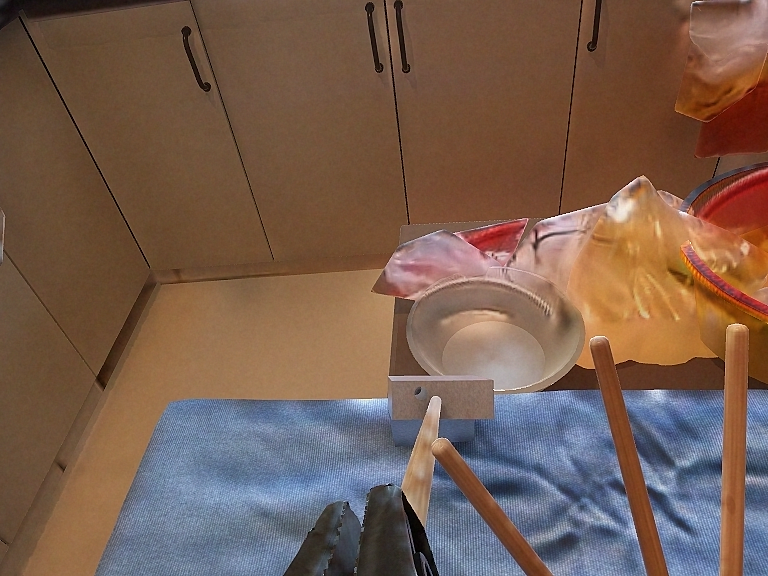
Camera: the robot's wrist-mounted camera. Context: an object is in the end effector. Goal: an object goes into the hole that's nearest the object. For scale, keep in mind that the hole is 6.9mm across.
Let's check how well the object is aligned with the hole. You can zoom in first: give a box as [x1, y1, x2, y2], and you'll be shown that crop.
[390, 350, 490, 450]
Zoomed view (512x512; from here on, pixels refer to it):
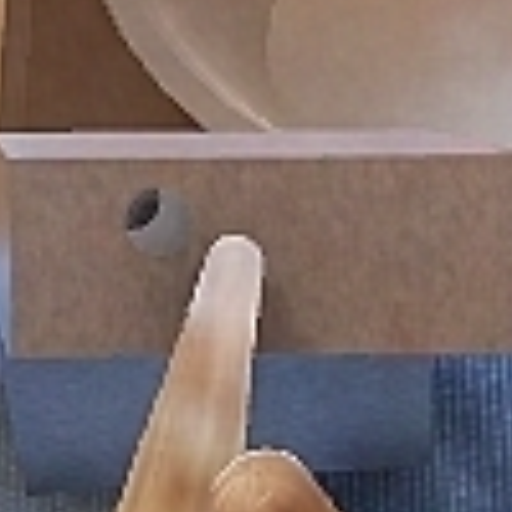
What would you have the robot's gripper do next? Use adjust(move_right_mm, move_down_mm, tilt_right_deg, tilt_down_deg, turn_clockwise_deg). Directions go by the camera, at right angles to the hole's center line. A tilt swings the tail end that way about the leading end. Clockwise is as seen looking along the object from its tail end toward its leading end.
adjust(-7.3, -3.8, 9, -4, 0)
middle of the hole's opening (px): [158, 221]
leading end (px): [234, 262]
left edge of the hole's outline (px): [124, 221]
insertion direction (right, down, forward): [-0.03, 0.11, 0.99]
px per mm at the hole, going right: 9.7
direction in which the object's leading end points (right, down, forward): [0.12, 0.03, 0.99]
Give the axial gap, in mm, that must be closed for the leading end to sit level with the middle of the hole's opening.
Unclear from nearly end-on: about 0 to 26 mm. A look from the side would help.
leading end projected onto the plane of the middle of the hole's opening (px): [230, 258]
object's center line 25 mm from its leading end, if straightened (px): [266, 284]
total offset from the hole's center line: 8.2 mm
